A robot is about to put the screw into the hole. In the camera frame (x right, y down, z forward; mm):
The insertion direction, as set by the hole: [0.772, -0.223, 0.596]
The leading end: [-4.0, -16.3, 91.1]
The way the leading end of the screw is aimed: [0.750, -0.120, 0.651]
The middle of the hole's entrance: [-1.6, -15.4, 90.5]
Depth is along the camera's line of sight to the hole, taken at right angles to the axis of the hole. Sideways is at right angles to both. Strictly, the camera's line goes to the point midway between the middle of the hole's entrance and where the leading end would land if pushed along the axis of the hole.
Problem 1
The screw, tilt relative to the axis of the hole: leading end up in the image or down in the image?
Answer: down

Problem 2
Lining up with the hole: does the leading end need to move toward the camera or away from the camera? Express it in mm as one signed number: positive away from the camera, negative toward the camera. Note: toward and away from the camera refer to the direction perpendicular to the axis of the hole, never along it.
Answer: -2.0

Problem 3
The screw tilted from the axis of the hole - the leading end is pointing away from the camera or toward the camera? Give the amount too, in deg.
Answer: away, 3 degrees

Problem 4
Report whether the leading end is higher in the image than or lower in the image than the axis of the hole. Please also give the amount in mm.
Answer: higher, 1.1 mm
